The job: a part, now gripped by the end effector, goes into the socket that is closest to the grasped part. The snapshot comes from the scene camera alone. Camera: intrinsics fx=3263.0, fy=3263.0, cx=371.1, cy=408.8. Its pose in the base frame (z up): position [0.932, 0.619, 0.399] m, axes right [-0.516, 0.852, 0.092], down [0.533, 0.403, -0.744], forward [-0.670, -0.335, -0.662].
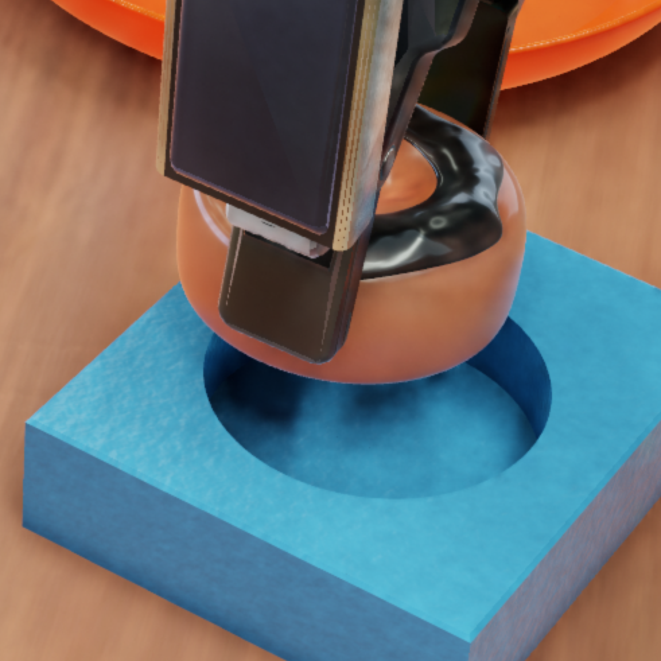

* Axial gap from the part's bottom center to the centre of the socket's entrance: 11.0 mm

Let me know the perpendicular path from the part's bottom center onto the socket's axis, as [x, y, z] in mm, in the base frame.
[6.2, 12.0, 0.0]

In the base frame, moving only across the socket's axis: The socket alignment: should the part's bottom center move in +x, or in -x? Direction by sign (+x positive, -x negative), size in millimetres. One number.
+6.2

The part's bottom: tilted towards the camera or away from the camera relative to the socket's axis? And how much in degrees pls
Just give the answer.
Towards, 3.1°

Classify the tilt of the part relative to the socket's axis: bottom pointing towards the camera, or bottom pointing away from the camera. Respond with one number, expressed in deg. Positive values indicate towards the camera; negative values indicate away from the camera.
+3.1
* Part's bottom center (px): (343, 286)
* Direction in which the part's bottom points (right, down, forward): [-0.12, 0.78, 0.62]
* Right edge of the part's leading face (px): (507, 309)

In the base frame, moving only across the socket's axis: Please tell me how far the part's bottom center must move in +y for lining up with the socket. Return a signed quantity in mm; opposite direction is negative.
+12.0
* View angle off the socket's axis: 49.1°

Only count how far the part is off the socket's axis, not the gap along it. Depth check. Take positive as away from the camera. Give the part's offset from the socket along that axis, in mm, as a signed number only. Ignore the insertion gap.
+10.9
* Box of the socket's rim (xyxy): [203, 268, 551, 498]
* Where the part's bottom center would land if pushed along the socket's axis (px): (338, 333)
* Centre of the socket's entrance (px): (378, 378)

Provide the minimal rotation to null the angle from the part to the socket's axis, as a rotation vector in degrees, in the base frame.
[0, 3, 0]
